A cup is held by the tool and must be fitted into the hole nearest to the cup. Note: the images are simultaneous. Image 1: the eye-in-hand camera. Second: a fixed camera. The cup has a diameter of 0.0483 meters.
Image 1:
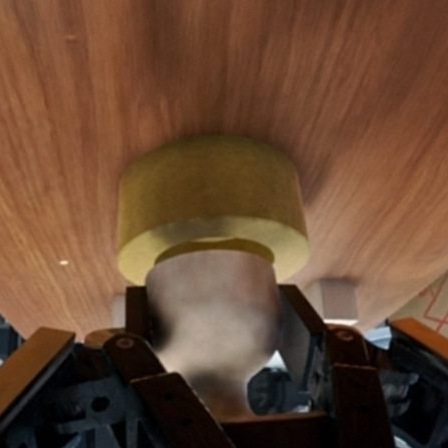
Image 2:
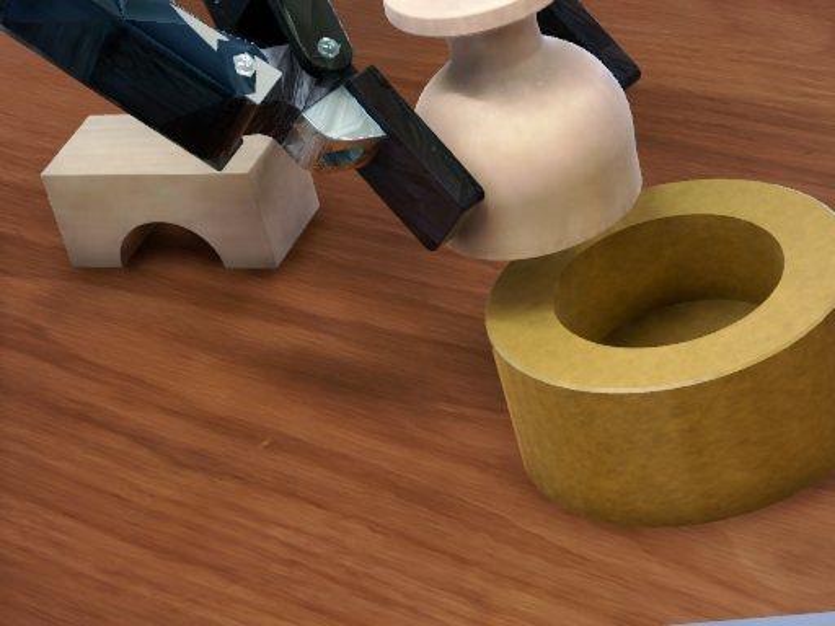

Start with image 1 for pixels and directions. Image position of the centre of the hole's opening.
(214, 264)

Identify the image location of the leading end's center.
(209, 278)

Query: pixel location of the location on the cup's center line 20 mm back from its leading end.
(213, 332)

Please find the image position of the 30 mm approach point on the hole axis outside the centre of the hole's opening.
(218, 334)

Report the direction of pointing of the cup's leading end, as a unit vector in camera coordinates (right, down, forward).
[-0.01, -0.90, 0.44]

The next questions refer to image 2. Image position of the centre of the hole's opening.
(667, 279)

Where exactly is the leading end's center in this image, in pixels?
(538, 203)

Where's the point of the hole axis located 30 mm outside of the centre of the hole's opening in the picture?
(640, 161)

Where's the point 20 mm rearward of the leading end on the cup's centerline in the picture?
(517, 124)

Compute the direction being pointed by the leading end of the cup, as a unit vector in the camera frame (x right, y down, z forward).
[0.25, 0.82, 0.51]

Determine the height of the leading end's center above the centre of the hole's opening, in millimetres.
17.1

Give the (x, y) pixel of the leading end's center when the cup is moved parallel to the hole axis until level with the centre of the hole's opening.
(554, 268)

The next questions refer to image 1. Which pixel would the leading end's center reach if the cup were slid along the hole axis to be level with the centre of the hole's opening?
(207, 235)

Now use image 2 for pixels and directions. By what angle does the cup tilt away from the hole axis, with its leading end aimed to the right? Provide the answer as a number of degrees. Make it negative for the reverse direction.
1

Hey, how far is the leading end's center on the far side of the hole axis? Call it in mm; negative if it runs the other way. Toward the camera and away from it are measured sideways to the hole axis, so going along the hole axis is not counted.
15.3

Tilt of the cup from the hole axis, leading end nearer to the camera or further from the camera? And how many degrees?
1° nearer

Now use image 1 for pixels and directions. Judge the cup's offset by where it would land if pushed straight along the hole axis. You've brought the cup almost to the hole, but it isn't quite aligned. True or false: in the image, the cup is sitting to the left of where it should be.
True
